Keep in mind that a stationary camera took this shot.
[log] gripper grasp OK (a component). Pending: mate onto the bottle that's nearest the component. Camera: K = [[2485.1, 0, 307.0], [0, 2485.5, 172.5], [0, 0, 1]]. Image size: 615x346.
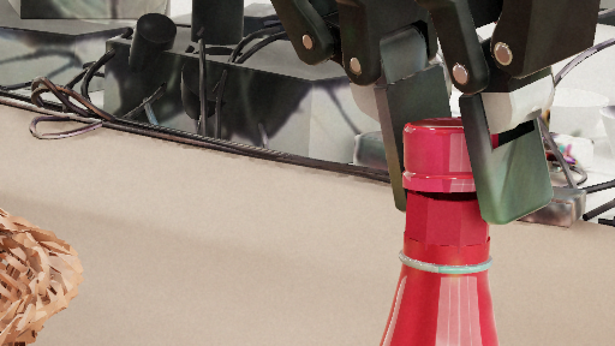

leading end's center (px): (455, 184)
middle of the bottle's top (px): (449, 192)
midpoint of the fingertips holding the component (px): (473, 207)
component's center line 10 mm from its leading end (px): (455, 148)
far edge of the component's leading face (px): (456, 177)
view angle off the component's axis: 82°
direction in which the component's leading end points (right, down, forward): [0.03, 0.99, 0.13]
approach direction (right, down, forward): [-0.05, 0.97, 0.22]
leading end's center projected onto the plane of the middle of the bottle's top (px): (455, 191)

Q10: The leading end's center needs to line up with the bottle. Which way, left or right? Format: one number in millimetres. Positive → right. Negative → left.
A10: -1.5

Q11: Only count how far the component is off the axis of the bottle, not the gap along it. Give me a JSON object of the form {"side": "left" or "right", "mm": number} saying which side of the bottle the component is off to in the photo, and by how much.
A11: {"side": "right", "mm": 1.5}

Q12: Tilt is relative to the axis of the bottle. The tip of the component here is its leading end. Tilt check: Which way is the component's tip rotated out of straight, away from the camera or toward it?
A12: The tip is rotated 5° toward the camera.

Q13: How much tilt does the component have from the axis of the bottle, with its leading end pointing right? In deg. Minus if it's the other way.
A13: 5
